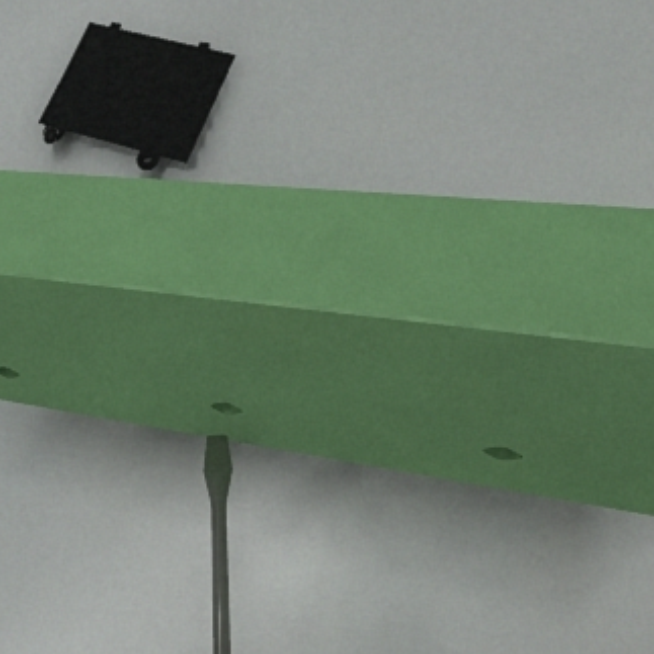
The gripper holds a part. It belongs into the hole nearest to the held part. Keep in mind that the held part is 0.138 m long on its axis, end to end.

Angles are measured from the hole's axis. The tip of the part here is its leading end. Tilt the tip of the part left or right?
Right
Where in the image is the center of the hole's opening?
[226, 408]
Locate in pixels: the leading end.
[217, 435]
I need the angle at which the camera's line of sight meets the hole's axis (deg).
52 degrees
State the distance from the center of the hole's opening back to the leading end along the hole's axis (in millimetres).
6.6 mm
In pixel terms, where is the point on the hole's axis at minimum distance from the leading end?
[217, 434]
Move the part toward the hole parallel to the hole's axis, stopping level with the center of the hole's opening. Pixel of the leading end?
[226, 409]
